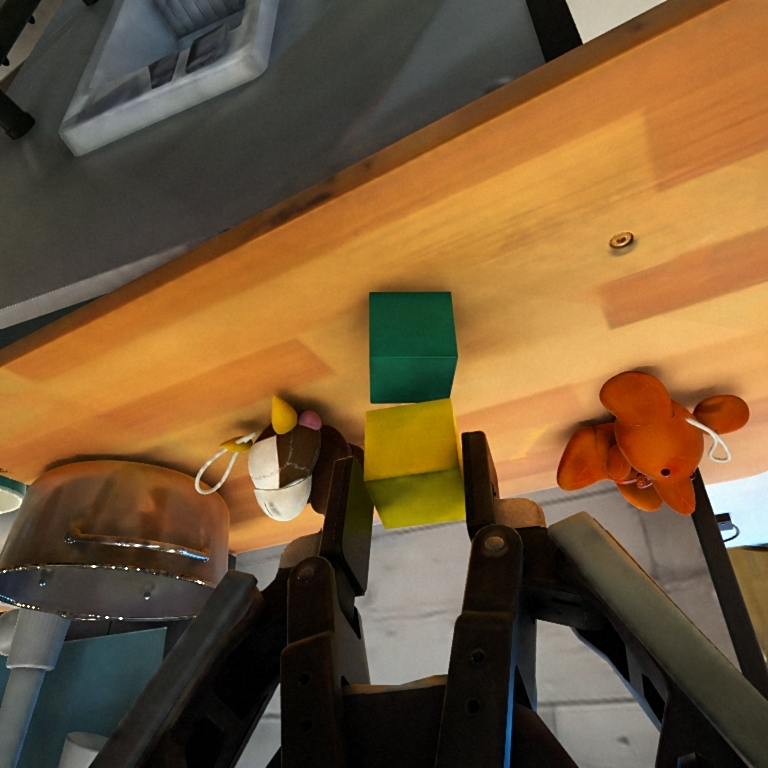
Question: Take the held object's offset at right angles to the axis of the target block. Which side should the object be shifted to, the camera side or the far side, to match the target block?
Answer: The camera side, 11.4 mm.
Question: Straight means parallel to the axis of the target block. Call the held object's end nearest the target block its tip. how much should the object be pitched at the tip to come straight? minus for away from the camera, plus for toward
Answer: +12.1°
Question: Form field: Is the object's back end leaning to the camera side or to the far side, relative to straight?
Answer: The back end leans 12.1° to the camera side.
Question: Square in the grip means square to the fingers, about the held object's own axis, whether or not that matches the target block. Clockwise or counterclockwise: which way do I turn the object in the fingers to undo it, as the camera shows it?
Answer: counterclockwise
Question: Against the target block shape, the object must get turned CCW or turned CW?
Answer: CW
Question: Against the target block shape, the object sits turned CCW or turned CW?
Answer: CCW
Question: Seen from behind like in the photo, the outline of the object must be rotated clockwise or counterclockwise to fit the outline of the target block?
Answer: clockwise
